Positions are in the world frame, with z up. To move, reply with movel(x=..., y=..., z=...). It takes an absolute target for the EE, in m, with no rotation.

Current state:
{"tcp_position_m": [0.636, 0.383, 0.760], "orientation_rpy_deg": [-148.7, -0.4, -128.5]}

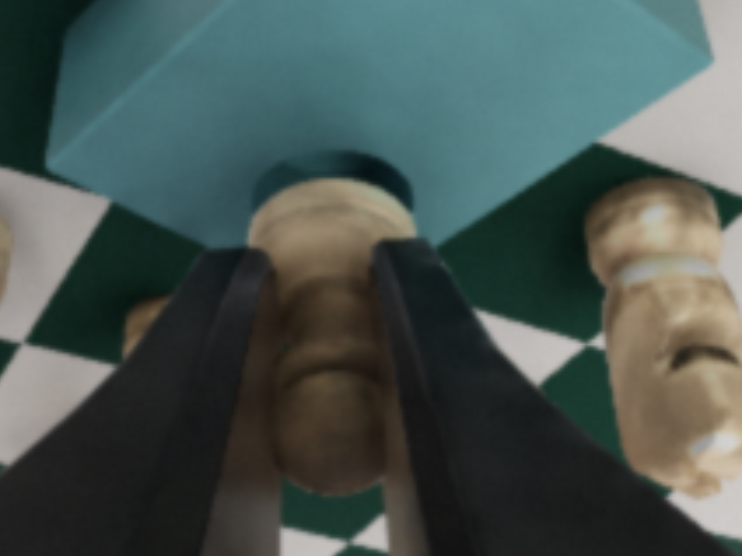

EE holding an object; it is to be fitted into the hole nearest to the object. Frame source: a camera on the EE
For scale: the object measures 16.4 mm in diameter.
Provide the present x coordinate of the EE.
0.636 m
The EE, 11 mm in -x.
movel(x=0.625, y=0.383, z=0.760)
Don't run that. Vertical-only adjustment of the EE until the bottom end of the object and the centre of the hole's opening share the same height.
movel(x=0.636, y=0.383, z=0.750)
